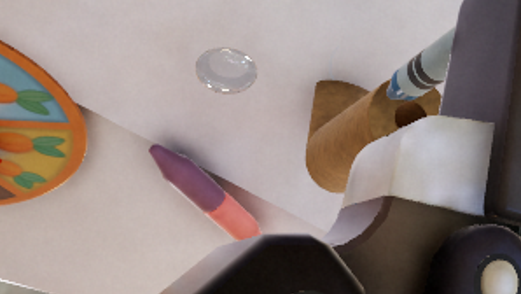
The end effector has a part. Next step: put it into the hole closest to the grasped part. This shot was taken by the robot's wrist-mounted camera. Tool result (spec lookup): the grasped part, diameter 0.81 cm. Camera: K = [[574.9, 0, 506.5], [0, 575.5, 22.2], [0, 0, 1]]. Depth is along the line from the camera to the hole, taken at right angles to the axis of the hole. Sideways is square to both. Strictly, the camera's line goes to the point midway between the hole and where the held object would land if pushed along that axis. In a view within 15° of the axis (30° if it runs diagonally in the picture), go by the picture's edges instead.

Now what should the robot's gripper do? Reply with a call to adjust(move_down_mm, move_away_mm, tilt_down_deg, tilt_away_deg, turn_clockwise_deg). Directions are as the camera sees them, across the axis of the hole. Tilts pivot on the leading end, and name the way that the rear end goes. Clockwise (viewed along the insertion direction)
adjust(7.6, 2.7, 0, 0, 0)
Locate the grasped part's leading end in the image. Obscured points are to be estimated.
(391, 94)
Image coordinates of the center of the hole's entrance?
(411, 118)
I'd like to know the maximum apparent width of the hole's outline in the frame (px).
35 px
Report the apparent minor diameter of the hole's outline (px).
32 px
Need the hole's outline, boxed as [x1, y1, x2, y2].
[394, 101, 427, 136]
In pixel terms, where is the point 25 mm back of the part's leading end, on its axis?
(438, 62)
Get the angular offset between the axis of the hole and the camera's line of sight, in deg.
29°
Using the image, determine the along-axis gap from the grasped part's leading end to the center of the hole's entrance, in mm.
2.8 mm
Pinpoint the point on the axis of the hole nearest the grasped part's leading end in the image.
(416, 115)
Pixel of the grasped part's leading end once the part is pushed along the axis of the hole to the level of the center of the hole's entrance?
(386, 97)
